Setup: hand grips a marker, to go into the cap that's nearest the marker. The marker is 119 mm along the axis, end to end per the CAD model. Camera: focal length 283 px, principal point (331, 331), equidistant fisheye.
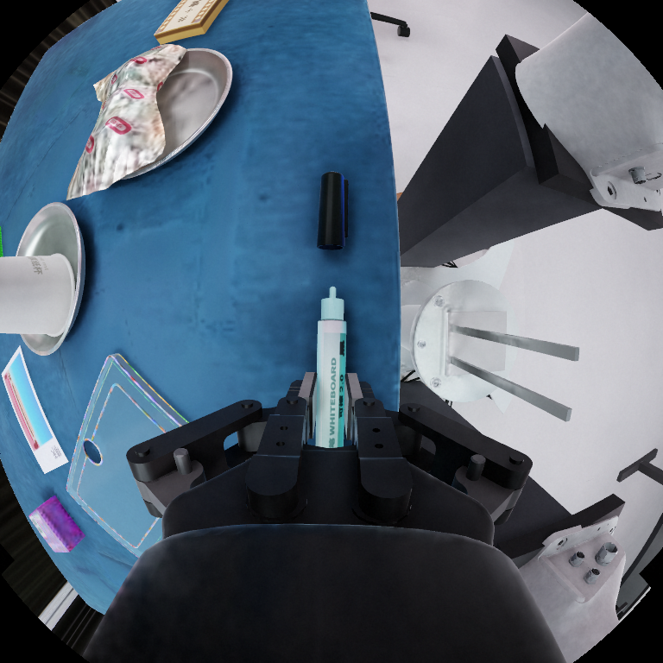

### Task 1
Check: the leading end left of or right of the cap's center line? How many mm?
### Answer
Right, 1.7 mm
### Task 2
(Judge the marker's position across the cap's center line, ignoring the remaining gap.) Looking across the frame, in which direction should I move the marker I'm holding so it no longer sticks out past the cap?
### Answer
To the left.
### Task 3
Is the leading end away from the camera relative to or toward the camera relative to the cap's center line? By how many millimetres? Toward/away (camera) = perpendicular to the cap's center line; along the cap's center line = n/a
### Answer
Hard to tell from this view: probably between 5.0 mm toward and 7.0 mm away. I'd look again from closer, or from another side.
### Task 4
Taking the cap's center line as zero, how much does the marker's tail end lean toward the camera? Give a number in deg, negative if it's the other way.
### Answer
8.8
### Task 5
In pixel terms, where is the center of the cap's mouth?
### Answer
(330, 247)
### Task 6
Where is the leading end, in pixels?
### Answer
(332, 286)
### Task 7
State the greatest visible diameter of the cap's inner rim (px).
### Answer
24 px
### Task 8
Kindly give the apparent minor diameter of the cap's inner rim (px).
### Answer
5 px
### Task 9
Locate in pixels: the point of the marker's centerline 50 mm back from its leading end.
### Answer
(331, 375)
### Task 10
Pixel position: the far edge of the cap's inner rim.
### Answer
(330, 249)
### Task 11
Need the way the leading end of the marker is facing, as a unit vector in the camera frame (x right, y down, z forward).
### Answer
[0.02, -1.00, 0.06]
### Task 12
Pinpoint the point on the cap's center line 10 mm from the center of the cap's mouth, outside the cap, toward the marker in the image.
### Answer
(330, 264)
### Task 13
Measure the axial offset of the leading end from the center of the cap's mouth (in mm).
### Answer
22.8 mm
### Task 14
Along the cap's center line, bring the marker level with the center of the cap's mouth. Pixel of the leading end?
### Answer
(333, 246)
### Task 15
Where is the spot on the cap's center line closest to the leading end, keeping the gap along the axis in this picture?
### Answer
(329, 286)
